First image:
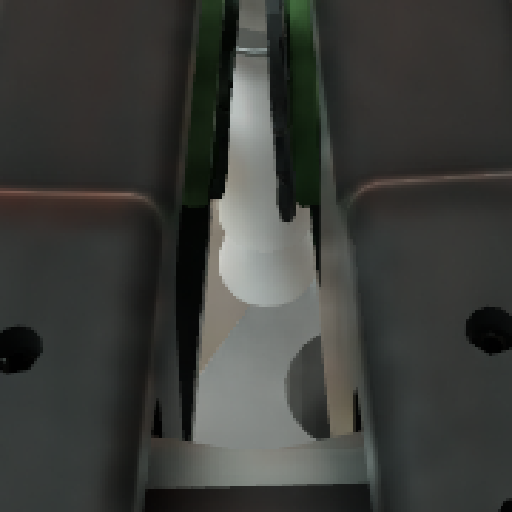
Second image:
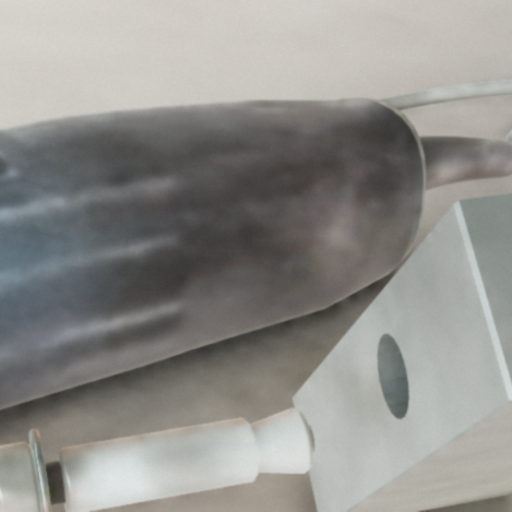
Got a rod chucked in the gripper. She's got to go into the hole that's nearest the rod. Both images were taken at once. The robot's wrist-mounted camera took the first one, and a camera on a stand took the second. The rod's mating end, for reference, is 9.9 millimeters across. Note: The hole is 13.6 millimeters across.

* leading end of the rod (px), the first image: (268, 274)
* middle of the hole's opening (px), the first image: (351, 387)
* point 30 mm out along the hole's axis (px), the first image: (355, 200)
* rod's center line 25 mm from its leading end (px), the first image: (265, 105)
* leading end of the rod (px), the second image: (310, 438)
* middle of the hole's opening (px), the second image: (392, 376)
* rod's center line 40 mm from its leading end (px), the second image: (48, 484)
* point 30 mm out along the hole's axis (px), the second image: (209, 405)
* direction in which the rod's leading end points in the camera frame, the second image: [0.97, -0.13, 0.21]
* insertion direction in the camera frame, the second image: [0.97, -0.12, 0.21]
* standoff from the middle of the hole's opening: 16.3 mm
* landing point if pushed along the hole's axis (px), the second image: (410, 421)
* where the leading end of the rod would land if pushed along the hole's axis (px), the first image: (270, 371)
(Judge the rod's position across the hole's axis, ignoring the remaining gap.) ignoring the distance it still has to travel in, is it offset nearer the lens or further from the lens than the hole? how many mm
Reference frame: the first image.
further from the lens, 1.7 mm
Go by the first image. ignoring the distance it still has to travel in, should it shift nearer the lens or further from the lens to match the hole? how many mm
nearer the lens, 1.7 mm
